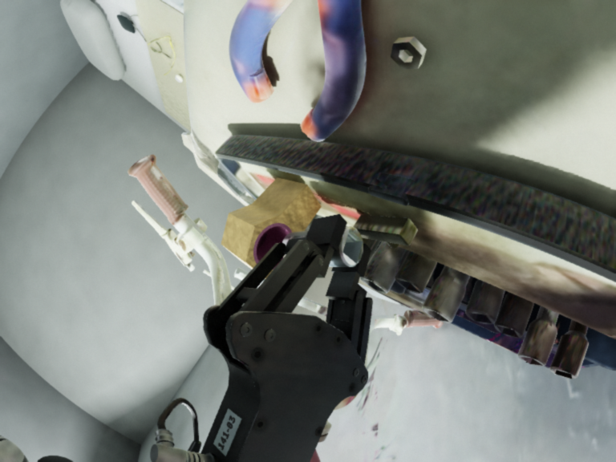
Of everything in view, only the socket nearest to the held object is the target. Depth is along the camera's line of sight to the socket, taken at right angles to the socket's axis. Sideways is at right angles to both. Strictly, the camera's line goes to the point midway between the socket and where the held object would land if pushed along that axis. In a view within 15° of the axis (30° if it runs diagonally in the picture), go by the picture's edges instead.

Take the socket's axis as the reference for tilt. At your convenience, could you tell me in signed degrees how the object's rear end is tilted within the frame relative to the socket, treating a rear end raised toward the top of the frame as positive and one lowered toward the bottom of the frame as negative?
+19°
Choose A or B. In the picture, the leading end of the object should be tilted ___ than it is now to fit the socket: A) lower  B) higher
B
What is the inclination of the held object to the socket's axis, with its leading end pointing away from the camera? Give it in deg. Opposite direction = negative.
9
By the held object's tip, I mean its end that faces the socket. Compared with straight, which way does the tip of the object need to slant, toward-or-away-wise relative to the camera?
Toward the camera
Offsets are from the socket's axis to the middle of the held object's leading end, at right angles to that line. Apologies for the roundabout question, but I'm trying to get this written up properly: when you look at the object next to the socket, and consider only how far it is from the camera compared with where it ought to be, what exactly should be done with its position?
Move it closer to the camera
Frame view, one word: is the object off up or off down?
up
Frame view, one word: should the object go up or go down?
down
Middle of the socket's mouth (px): [274, 247]
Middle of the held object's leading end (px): [293, 248]
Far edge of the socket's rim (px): [288, 254]
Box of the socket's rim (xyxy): [256, 226, 291, 267]
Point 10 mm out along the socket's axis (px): [284, 252]
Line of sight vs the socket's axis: 42°
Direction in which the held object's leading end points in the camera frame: [-0.70, 0.07, 0.71]
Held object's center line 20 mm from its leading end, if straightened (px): [316, 260]
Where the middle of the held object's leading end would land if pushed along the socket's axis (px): [286, 245]
